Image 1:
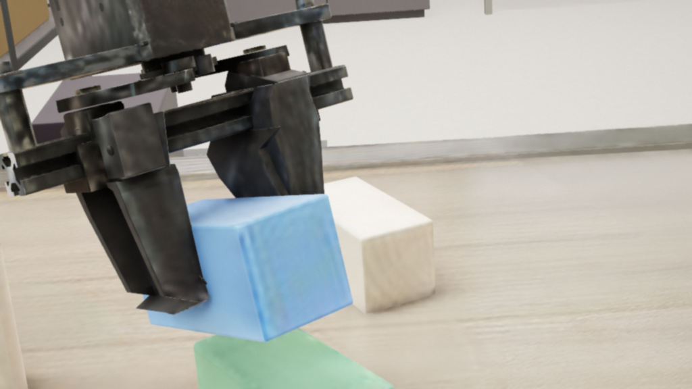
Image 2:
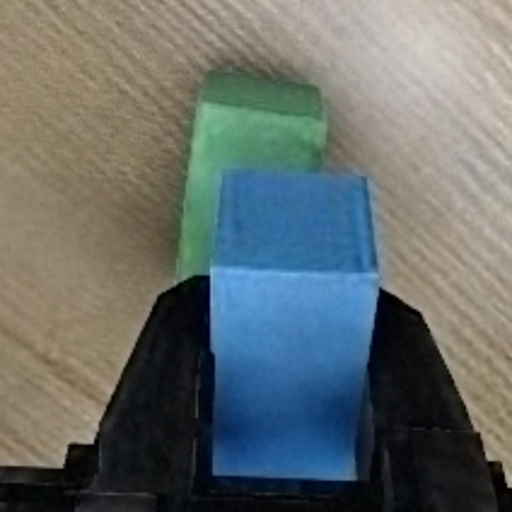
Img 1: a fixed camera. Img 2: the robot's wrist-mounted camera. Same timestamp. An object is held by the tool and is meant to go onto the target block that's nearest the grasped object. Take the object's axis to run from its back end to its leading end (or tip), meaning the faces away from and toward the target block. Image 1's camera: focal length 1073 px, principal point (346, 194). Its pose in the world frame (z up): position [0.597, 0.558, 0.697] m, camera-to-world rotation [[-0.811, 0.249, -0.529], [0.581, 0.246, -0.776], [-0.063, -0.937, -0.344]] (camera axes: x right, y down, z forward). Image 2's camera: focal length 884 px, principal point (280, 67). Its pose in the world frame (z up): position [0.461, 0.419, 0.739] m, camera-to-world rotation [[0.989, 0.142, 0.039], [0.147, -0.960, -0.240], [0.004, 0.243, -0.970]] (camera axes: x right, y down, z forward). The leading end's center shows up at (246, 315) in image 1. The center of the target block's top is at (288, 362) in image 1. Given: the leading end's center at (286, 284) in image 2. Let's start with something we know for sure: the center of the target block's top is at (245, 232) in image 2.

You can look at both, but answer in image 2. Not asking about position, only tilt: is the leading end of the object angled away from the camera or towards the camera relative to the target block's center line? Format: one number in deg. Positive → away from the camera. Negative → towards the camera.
-15
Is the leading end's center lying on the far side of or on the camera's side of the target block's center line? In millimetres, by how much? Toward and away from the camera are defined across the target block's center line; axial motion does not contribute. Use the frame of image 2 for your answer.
Far side, 4.0 mm
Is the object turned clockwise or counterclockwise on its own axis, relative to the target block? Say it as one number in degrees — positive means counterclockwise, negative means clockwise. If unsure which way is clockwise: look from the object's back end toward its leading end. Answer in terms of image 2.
5
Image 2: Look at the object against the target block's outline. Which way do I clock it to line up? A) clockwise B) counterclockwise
A
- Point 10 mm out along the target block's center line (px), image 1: (285, 329)
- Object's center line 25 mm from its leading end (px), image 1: (223, 224)
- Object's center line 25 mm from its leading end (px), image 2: (285, 379)
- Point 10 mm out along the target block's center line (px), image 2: (243, 252)
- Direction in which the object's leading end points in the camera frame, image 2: [0.01, -0.48, 0.88]
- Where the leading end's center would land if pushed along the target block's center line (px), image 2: (285, 249)
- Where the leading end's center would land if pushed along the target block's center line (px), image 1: (252, 369)
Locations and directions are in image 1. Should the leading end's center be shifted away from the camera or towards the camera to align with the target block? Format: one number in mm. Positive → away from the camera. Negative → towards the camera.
2.1
